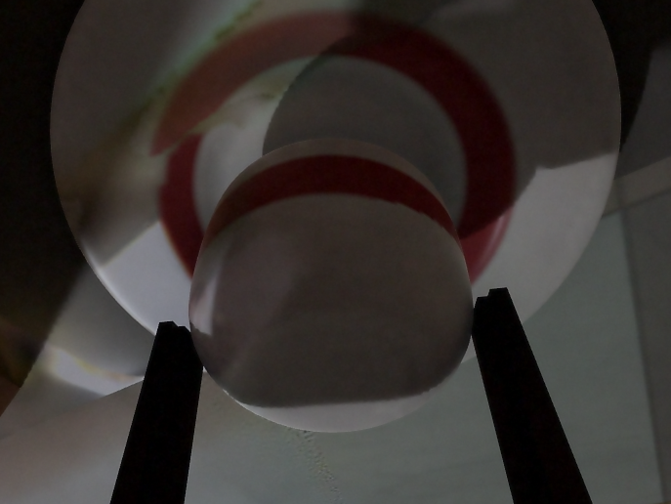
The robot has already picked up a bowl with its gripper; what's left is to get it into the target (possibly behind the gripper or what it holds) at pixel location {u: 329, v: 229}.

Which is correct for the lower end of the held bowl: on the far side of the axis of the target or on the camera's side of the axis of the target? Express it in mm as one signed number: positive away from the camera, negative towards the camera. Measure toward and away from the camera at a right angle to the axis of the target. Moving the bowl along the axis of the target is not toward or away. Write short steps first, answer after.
Leading end at [329, 254], target at [329, 229]
Gap along the axis ≈ 2.9 mm
Pushed straight in, it lands at [329, 249]
Its miss has a component of 20.2 px away from the camera
Scale that way ≈ 2.6 px/mm
Offset = 20.2 / 2.6 = 7.8 mm
Final answer: +7.8
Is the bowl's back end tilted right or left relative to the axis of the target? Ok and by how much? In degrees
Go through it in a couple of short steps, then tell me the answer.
Leading end at [329, 254]
50 mm back along its center line: [328, 376]
If it were straight, that would be at [332, 375]
The difference has a component of 4.0 px left
At about 4.31 px/mm, that's 4.0 / 4.31 = 0.9 mm
Its back end leans asin(0.9 / 50) = 1° that way, so its leading end points right
Final answer: 1 deg left
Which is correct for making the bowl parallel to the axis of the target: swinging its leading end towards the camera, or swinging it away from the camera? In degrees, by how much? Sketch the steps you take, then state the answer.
If it were straight, the bowl would be seen about 34° from end-on
It's seen about 35° from end-on
Its back end leans 35 - 34 = 1° away from the camera, so its leading end points towards the camera
Final answer: 1 deg away
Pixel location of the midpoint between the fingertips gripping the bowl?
[327, 324]
